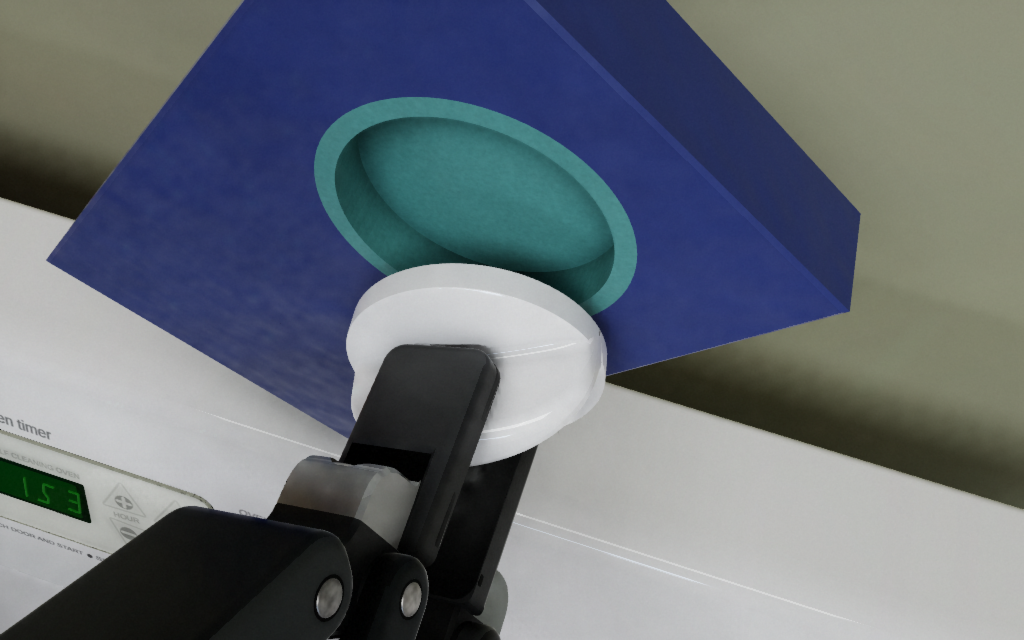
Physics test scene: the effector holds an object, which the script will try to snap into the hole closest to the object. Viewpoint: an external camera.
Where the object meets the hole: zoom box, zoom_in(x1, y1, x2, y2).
zoom_in(120, 0, 730, 610)
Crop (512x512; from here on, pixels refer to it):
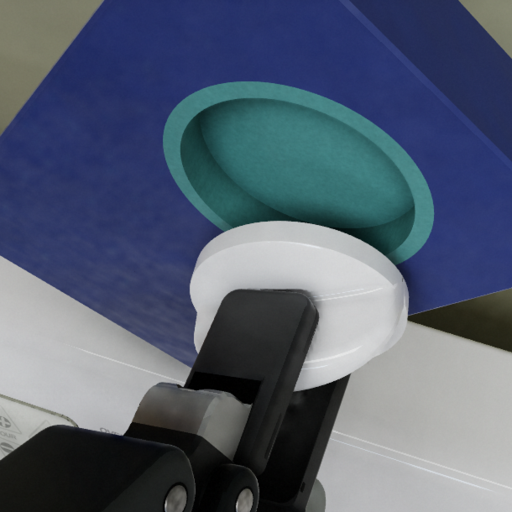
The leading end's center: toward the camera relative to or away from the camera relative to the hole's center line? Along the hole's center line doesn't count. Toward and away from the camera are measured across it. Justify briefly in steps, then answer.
Leading end at [301, 292], hole at [295, 191]
Gap along the axis ≈ 9.2 mm
Pushed straight in, it lands at [313, 260]
Its miss has a component of 57.5 px away from the camera
Scale that way ≈ 2.4 px/mm
Offset = 57.5 / 2.4 = 24.0 mm
Final answer: away
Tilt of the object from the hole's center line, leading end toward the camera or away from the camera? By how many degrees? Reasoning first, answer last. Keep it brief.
Leading end at [301, 292]
10 mm back along its center line: [294, 327]
If it were straight, that would be at [287, 328]
The difference has a component of 2.3 px toward the camera
At about 1.88 px/mm, that's 2.3 / 1.88 = 1.2 mm
Its rear end leans asin(1.2 / 10) = 7° that way, so its leading end points away from the camera
Final answer: away, 7°
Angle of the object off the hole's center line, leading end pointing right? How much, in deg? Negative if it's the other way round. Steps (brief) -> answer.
Leading end at [301, 292]
10 mm back along its center line: [294, 327]
If it were straight, that would be at [287, 328]
The difference has a component of 6.0 px right
At about 4.4 px/mm, that's 6.0 / 4.4 = 1.4 mm
Its rear end leans asin(1.4 / 10) = 8° that way, so its leading end points left
Final answer: -8
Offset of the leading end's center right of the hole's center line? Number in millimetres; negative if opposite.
9.5
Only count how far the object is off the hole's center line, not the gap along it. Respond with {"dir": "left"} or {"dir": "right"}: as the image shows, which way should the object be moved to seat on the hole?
{"dir": "left"}
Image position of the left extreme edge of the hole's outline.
[180, 145]
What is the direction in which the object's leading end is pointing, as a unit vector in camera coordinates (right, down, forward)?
[0.13, -0.79, 0.60]
